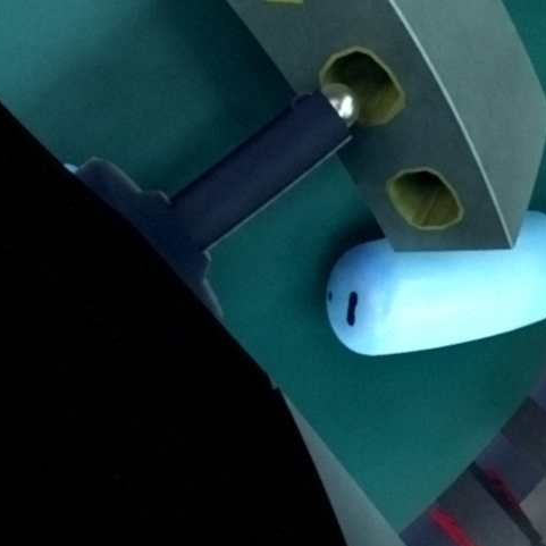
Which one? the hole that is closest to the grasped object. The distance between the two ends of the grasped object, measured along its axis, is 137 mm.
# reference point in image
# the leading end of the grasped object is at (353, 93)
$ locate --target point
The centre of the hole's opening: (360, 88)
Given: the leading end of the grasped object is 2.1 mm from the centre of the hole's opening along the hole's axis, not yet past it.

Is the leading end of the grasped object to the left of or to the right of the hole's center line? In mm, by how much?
0 mm
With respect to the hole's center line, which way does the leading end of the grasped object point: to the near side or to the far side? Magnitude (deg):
Near side, 27.0°
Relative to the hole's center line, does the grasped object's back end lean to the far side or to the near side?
Far side
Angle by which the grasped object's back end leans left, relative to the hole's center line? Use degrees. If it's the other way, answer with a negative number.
12.2
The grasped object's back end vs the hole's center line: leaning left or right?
Left
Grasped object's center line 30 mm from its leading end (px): (210, 207)
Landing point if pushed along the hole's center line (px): (358, 86)
